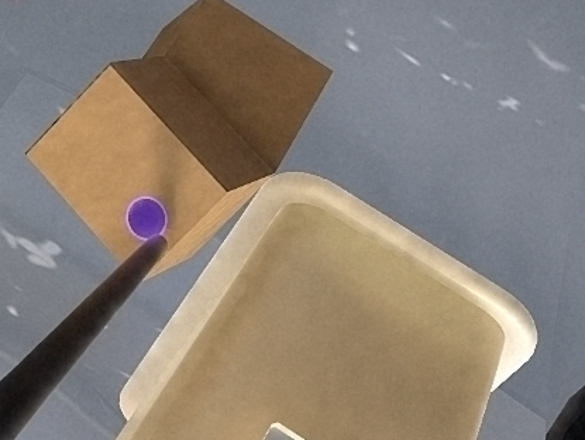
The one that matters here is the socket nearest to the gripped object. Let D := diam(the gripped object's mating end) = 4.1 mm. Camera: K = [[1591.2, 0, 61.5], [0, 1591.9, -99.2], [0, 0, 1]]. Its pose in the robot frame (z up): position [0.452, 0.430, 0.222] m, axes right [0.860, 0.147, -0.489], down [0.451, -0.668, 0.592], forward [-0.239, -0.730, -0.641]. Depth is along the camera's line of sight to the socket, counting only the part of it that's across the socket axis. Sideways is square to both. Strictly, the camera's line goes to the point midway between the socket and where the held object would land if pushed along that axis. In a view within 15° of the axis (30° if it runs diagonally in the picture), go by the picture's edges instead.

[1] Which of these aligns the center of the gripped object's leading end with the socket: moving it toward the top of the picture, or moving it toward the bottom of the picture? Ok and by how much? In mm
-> up, 4.6 mm

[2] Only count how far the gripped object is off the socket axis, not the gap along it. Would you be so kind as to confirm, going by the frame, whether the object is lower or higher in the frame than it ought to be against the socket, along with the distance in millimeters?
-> Lower, 4.6 mm
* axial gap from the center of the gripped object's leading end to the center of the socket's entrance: 2.7 mm
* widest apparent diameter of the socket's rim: 40 px
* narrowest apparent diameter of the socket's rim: 36 px

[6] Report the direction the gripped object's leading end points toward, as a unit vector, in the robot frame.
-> [-0.01, -0.64, -0.77]

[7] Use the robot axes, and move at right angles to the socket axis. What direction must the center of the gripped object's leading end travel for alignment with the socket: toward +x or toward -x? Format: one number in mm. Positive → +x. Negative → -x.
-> -4.4

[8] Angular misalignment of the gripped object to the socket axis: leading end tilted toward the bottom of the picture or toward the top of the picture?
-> up

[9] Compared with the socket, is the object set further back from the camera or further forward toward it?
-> Further forward

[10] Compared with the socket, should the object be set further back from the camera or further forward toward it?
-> Further back

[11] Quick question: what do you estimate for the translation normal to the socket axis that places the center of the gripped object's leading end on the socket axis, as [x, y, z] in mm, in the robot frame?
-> [-4.4, 0.9, -1.6]
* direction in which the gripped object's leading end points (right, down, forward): [0.28, -0.03, 0.96]
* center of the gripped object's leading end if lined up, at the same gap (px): (141, 220)

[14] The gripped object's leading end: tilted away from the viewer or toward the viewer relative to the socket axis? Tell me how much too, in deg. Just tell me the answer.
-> away, 4°

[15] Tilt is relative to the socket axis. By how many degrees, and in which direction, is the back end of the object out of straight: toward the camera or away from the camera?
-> 4°, toward the camera
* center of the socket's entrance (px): (146, 218)
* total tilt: 8°
